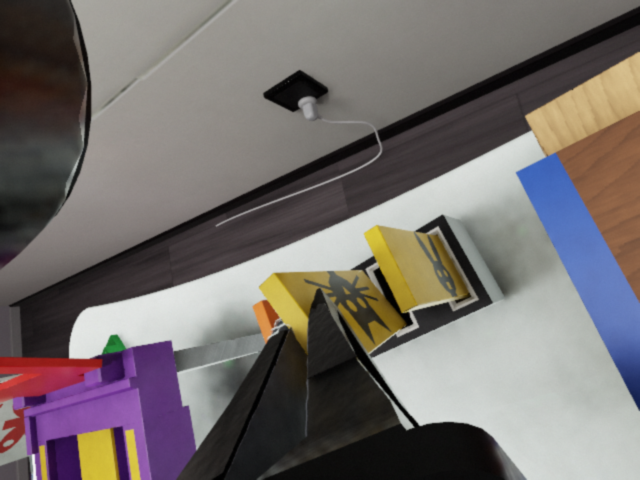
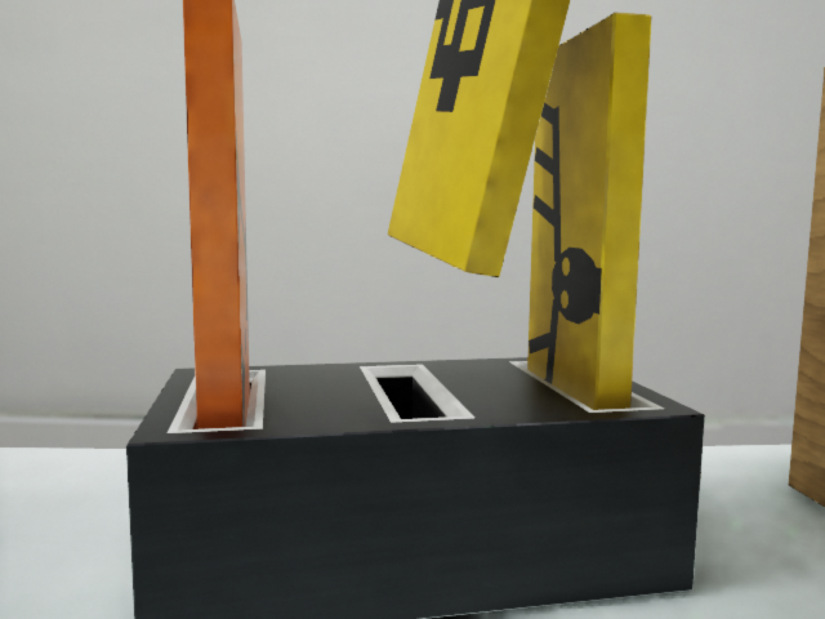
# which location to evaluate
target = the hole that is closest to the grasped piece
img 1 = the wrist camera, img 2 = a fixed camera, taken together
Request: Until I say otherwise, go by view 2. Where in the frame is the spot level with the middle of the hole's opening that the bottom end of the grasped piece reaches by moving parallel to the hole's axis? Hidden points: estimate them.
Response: [435, 390]
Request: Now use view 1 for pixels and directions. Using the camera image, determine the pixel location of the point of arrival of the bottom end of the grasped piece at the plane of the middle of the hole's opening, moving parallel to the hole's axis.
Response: [400, 297]
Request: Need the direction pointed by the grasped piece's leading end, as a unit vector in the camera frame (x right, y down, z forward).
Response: [0.37, 0.06, 0.93]
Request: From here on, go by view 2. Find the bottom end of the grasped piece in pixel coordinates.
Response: [437, 254]
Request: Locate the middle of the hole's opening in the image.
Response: [409, 388]
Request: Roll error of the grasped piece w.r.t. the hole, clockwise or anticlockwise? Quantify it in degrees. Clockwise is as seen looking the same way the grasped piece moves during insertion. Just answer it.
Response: anticlockwise, 13 degrees
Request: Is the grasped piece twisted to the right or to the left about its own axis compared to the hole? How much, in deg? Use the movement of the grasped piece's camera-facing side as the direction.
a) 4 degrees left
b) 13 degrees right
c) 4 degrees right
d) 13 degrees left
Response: b
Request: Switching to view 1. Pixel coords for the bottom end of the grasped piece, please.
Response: [378, 300]
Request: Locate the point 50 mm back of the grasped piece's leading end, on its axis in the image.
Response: [347, 311]
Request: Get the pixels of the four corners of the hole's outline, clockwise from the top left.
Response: [369, 270], [383, 261], [415, 325], [398, 332]
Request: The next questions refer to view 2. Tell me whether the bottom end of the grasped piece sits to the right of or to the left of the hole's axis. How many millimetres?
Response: right, 4.9 mm
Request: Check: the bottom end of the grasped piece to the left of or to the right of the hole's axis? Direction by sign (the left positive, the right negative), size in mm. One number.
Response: -4.9
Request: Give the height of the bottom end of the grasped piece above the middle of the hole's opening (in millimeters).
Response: 25.6 mm
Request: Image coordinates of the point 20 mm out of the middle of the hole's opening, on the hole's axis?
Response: [410, 284]
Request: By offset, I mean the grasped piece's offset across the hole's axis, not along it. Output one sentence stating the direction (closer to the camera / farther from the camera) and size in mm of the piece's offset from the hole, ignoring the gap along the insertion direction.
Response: The piece is 1.3 mm closer to the camera.
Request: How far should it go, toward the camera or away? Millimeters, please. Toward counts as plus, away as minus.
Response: -1.3 mm
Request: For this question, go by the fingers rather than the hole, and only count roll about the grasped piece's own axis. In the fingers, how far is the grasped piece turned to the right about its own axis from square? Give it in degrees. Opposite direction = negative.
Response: 13
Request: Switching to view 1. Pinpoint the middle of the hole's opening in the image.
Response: [391, 296]
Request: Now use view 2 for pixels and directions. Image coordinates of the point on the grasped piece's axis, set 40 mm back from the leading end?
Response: [490, 29]
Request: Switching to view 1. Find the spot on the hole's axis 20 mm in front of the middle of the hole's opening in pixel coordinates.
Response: [374, 299]
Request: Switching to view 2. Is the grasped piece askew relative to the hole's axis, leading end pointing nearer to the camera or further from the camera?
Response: further
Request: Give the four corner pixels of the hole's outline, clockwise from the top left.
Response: [368, 368], [415, 366], [462, 415], [400, 418]
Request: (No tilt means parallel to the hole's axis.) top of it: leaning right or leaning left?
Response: right
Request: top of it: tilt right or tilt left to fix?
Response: left
